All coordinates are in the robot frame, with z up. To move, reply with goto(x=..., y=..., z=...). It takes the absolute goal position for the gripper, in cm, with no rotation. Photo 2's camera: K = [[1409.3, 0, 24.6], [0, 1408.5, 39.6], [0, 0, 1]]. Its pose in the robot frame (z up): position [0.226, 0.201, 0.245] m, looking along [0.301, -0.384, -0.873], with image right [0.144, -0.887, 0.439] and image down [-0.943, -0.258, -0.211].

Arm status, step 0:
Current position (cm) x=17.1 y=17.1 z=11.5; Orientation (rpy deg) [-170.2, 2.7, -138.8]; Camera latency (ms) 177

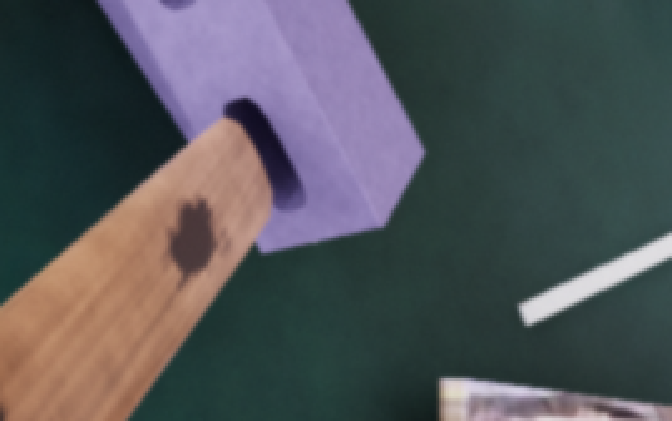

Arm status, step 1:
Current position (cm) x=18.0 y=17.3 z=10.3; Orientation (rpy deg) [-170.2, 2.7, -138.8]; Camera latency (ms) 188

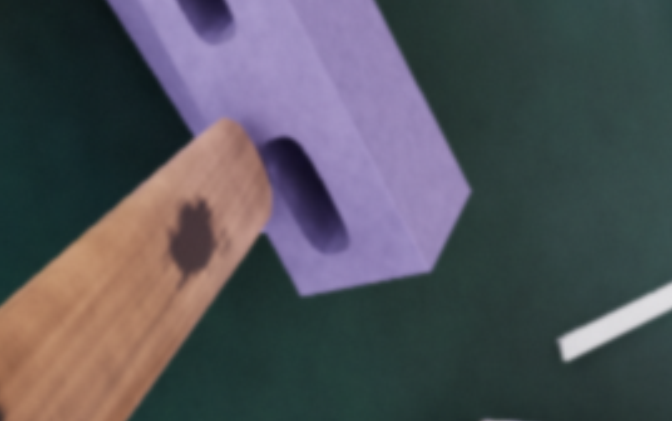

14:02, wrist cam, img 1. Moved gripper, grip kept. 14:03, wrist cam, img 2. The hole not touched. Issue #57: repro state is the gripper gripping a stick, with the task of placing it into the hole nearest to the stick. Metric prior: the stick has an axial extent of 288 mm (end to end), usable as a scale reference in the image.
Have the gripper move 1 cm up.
goto(x=18.0, y=17.3, z=11.3)

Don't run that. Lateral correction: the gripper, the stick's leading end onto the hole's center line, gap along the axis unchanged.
goto(x=17.3, y=16.3, z=10.7)
